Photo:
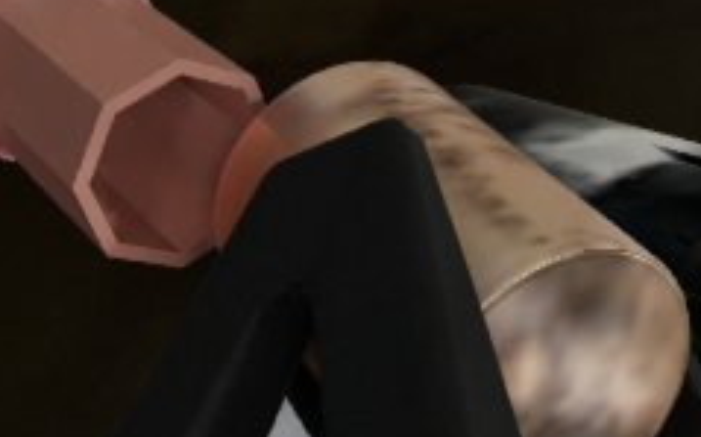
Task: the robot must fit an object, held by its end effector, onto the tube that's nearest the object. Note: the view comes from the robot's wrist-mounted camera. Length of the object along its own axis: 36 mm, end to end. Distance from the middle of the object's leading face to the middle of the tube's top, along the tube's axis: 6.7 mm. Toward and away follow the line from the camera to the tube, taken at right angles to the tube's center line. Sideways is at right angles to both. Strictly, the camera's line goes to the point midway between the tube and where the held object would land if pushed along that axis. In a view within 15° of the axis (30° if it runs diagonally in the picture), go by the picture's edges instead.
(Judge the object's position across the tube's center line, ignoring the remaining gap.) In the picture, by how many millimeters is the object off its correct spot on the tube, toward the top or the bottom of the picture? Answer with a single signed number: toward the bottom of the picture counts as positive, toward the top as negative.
-7 mm
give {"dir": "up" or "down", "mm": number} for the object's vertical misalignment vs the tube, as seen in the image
{"dir": "up", "mm": 7}
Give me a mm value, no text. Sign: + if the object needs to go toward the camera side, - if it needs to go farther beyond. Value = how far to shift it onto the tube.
11
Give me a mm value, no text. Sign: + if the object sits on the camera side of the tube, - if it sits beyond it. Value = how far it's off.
-11
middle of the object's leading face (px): (340, 186)
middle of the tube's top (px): (181, 164)
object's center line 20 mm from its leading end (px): (450, 294)
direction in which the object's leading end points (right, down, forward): [-0.50, -0.36, 0.79]
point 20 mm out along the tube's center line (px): (286, 254)
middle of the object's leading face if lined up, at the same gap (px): (214, 192)
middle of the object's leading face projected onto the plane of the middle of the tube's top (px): (305, 160)
